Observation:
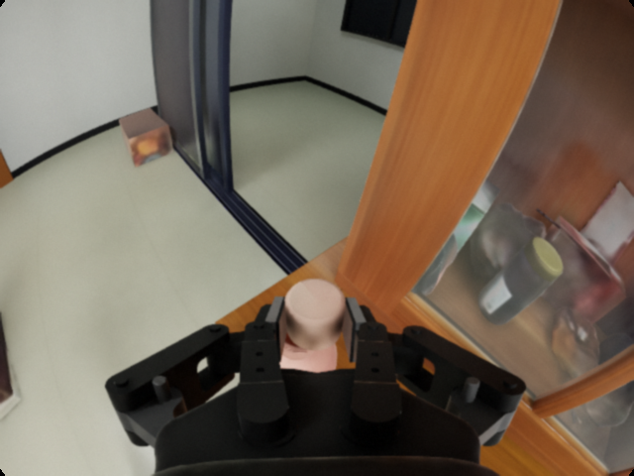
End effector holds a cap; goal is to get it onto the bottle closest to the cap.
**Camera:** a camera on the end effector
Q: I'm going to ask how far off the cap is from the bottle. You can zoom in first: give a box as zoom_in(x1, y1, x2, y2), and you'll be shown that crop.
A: zoom_in(250, 270, 360, 380)
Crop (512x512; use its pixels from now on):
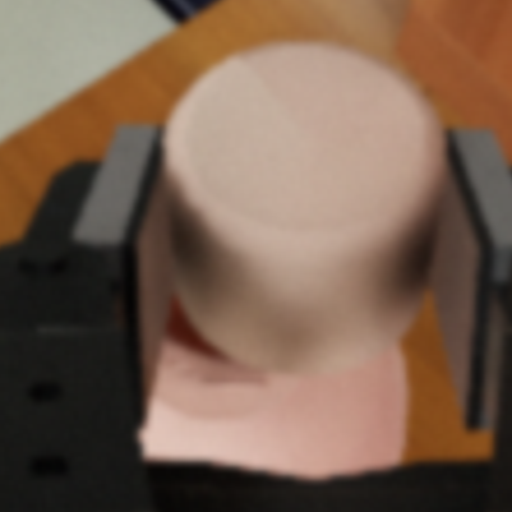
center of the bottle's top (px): (229, 272)
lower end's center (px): (301, 265)
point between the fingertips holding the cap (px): (304, 219)
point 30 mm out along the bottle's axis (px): (250, 175)
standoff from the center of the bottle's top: 1.05 cm
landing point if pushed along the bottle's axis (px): (291, 294)
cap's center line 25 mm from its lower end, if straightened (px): (330, 180)
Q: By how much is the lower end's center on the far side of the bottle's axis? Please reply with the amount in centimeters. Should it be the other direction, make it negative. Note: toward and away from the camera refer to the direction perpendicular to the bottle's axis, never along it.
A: -0.08
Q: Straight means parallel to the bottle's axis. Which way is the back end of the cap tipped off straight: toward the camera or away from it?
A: The back end is tipped away from the camera.
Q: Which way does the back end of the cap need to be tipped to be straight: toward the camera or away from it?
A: The back end needs to be tipped toward the camera.
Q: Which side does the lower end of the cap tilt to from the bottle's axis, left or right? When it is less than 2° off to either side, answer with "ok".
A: right
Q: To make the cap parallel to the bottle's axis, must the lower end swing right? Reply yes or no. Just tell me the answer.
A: no
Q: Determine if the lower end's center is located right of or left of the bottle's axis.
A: right
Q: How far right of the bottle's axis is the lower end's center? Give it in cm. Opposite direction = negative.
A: +0.92
